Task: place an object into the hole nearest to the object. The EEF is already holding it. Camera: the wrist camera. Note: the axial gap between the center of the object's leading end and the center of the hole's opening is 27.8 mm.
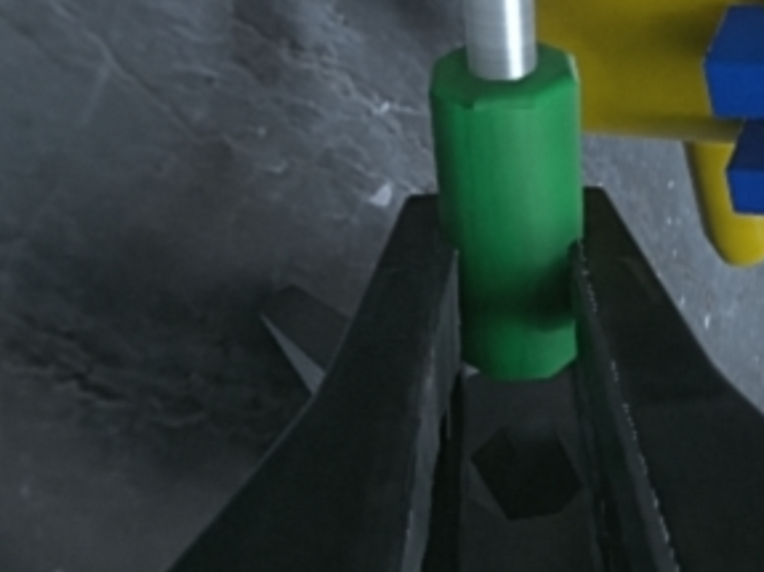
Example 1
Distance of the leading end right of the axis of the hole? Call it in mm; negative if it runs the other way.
+5.3

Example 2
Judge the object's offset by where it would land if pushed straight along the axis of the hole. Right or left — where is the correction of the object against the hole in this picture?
Left

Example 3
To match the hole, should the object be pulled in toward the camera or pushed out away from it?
Pushed out

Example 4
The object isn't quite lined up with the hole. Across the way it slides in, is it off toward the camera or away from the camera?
toward

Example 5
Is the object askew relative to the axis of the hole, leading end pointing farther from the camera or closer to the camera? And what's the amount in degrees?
closer, 4°

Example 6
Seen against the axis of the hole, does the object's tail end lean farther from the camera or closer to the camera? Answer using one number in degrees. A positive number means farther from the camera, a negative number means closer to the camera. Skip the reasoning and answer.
+4

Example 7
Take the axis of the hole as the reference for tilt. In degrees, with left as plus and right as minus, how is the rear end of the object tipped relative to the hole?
-14°

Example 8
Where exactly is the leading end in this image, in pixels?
(519, 343)

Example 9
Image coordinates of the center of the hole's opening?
(528, 468)

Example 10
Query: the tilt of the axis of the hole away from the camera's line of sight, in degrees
34°

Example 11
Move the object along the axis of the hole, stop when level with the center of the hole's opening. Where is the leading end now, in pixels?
(578, 470)

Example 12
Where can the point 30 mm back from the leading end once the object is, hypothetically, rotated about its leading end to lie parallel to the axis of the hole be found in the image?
(429, 135)
